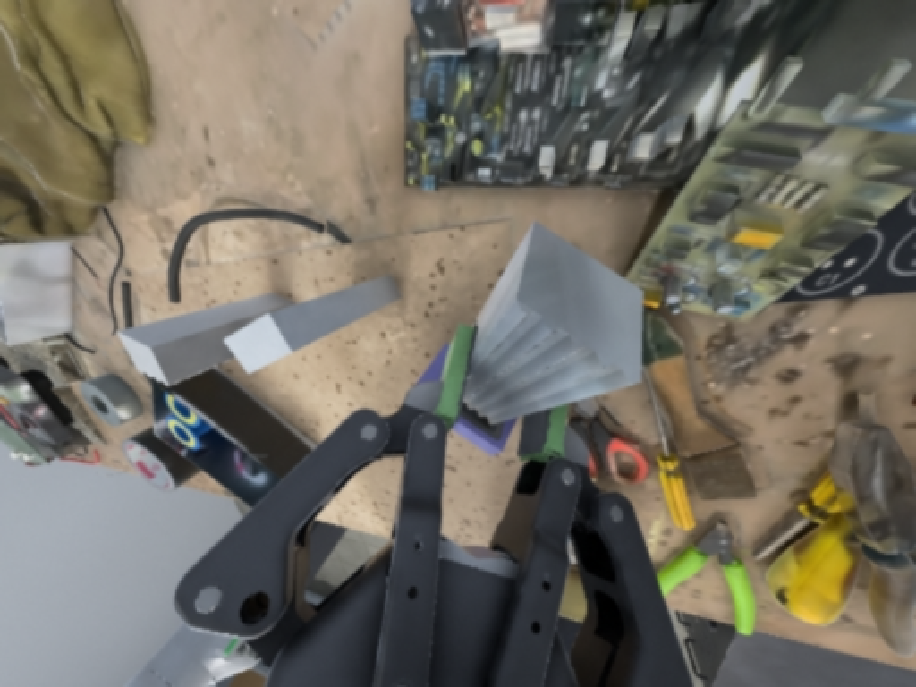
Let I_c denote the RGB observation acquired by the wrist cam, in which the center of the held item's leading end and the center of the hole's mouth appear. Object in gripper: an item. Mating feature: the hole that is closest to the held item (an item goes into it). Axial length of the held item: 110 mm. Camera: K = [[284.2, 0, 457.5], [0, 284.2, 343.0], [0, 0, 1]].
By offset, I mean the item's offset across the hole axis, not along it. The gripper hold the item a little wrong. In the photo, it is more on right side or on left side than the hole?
Left side

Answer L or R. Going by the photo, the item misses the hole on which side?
L

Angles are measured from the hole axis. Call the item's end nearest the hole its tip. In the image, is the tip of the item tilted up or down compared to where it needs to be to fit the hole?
up

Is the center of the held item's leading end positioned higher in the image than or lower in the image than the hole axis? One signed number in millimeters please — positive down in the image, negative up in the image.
0

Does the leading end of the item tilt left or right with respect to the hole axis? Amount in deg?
right, 1 degree
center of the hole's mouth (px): (476, 396)
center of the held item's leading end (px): (475, 386)
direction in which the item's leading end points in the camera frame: [-0.19, 0.35, 0.92]

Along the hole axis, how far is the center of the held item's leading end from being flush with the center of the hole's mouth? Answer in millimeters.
Hard to tell from this far: about 9 to 30 mm. A closer look would settle it.
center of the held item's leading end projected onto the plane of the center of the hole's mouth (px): (467, 395)
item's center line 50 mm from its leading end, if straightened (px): (504, 352)
